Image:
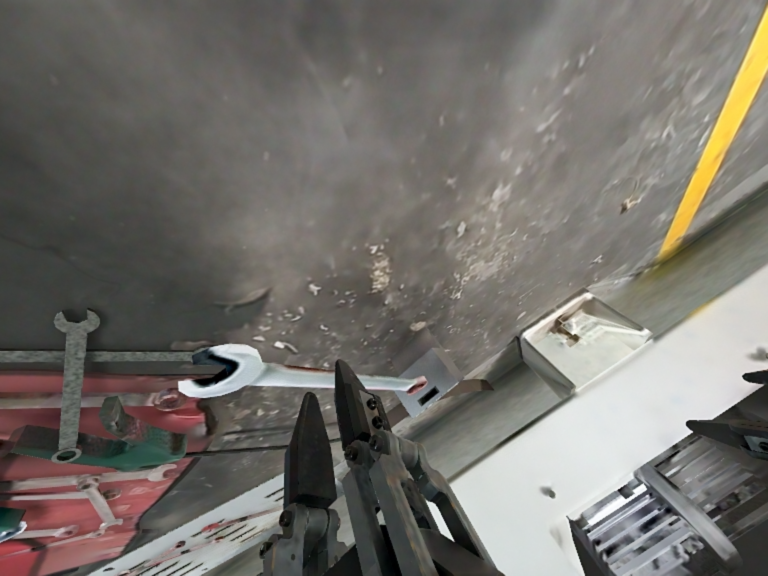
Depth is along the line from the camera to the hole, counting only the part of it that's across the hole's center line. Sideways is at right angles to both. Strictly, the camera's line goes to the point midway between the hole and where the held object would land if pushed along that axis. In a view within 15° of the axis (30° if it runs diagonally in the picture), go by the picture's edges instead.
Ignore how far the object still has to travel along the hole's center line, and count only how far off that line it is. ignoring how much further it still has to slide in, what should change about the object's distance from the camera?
make it farther

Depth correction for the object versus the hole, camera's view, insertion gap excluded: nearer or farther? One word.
farther

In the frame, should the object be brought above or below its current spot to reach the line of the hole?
Below

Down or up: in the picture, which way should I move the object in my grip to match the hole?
down

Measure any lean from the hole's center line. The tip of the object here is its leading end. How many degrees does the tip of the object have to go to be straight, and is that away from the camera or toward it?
2°, away from the camera

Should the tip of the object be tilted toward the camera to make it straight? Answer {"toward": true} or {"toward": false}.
{"toward": false}

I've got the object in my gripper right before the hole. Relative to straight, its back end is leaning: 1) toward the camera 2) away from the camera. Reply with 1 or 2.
2

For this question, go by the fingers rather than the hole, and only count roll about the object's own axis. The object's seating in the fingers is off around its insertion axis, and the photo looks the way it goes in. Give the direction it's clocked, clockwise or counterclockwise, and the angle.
clockwise, 5°

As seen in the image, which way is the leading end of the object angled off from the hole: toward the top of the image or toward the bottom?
bottom

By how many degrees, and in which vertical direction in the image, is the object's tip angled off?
10° down

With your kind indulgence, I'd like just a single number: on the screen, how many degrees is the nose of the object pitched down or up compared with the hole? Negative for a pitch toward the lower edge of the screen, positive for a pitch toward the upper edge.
-10°
